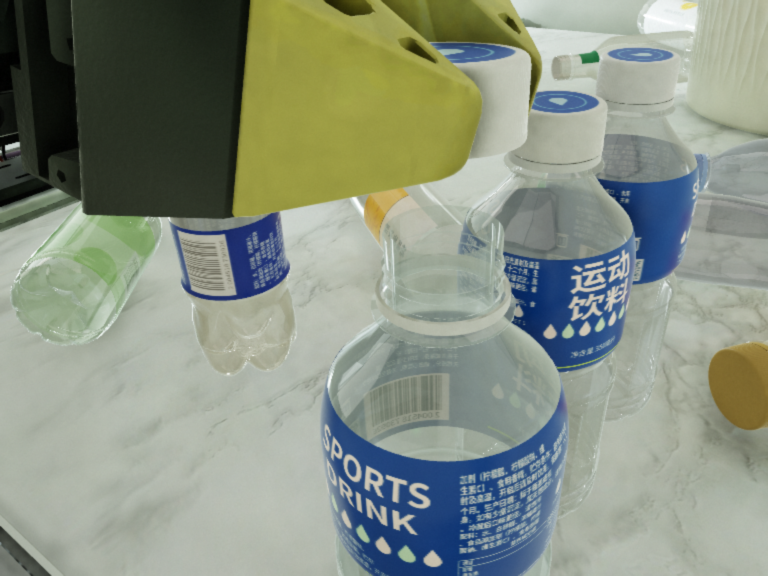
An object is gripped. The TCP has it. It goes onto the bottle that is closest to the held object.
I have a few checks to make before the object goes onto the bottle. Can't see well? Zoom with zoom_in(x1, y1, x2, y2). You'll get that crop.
zoom_in(310, 50, 660, 400)
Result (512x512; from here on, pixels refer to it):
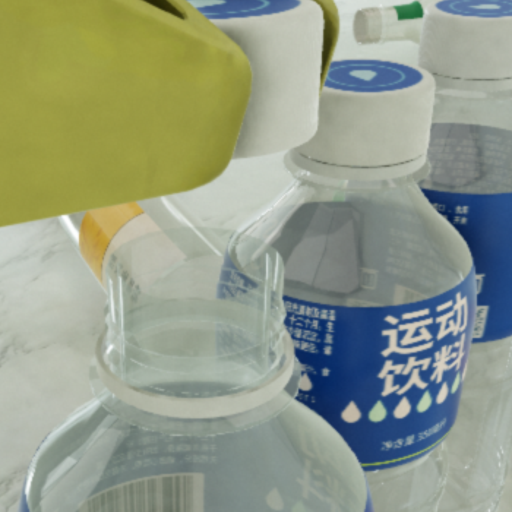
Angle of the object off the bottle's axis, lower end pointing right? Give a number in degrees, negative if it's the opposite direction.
-1.1
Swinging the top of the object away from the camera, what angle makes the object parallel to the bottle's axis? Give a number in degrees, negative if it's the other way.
-4.2
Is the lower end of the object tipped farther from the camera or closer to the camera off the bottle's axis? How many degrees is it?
closer, 4.2°
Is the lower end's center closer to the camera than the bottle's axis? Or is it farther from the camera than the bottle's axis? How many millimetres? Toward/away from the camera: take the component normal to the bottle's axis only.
closer, 5.1 mm
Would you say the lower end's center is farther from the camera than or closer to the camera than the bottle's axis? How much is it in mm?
closer, 5.1 mm
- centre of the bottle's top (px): (193, 264)
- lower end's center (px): (196, 126)
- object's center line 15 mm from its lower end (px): (198, 5)
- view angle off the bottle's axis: 63.0°
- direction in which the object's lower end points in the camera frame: [0.02, 0.88, 0.47]
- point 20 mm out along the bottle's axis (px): (194, 133)
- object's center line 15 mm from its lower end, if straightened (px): (196, 6)
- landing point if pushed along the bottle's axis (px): (195, 280)
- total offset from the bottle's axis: 5.1 mm
